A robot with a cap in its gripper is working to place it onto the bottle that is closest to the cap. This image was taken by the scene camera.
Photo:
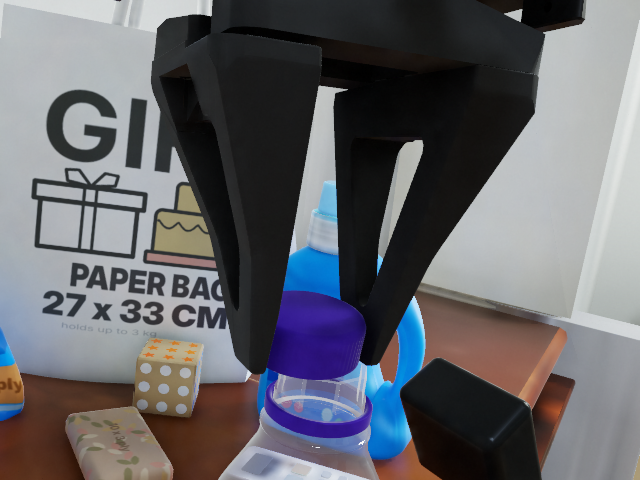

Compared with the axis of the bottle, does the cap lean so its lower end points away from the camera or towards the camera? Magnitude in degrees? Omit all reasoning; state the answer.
Away, 7°

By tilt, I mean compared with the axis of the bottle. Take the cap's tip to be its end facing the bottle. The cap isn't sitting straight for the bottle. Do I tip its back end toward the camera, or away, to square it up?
Away

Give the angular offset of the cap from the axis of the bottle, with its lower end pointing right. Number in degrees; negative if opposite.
-1

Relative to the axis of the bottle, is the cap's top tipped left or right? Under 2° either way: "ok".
ok

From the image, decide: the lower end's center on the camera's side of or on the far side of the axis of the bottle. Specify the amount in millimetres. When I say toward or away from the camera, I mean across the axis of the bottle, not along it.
Camera's side, 1.8 mm

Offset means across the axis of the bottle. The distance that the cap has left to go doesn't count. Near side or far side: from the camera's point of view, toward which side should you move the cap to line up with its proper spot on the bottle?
Far side

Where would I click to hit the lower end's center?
[303, 350]

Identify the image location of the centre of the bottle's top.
[324, 363]

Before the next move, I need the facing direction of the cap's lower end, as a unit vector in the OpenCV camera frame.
[-0.16, 0.94, 0.30]

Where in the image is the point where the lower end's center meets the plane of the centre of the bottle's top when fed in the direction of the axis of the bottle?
[301, 362]

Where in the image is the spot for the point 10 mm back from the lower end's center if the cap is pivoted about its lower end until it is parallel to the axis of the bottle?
[308, 314]
